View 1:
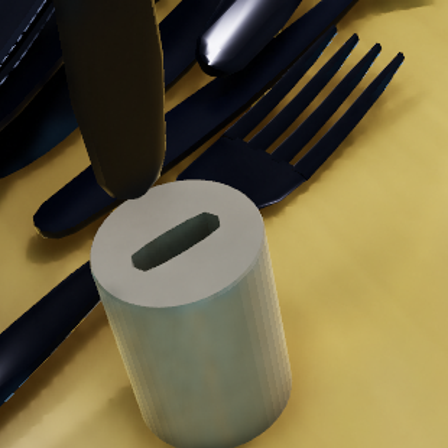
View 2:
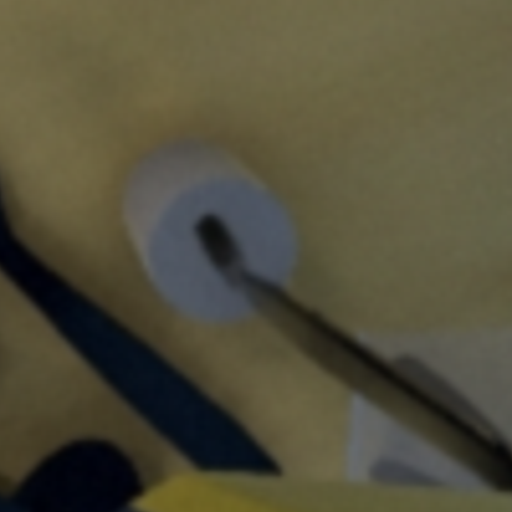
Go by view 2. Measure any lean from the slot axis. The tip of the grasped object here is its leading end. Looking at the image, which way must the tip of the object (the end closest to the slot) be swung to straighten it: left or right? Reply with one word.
right
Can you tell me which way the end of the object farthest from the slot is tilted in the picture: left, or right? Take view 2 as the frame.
Right
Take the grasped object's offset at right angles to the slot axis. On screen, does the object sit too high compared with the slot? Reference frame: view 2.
No
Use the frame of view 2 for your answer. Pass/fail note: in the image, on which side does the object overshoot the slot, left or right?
Right
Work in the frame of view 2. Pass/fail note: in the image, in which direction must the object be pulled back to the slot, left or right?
Left
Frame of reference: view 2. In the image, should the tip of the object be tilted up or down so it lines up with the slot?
up
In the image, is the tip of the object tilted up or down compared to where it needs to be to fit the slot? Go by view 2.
down
